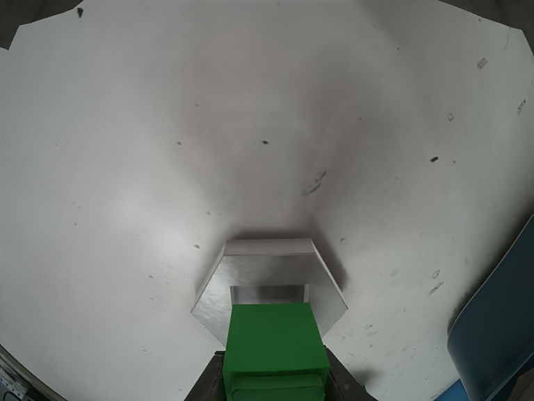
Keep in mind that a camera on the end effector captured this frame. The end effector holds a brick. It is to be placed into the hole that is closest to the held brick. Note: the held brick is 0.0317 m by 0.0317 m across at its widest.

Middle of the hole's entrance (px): (269, 314)
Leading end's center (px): (271, 333)
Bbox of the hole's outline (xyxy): [229, 283, 309, 339]
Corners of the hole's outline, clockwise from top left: (229, 285), (309, 283), (304, 337), (235, 339)
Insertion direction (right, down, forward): [-0.02, -0.31, 0.95]
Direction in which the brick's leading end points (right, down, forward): [-0.03, -0.18, 0.98]
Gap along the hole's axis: 7.4 mm
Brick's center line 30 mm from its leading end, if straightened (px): (274, 390)
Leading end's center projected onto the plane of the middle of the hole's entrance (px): (270, 322)

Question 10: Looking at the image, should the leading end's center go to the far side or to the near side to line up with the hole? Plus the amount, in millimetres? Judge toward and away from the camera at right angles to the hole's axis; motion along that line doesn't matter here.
Near side, 4.6 mm

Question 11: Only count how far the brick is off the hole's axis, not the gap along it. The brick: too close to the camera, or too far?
Too far

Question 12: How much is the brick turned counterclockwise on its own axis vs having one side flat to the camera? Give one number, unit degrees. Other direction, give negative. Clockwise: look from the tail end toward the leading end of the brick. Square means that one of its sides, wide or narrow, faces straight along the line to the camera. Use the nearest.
-3

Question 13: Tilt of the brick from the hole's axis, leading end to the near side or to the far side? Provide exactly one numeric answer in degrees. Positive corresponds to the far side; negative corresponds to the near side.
7

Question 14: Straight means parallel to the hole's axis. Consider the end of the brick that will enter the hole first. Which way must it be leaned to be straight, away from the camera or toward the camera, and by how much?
Toward the camera, 7°

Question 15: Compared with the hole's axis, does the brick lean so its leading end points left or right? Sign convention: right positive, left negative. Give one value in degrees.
-1
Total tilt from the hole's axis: 7°
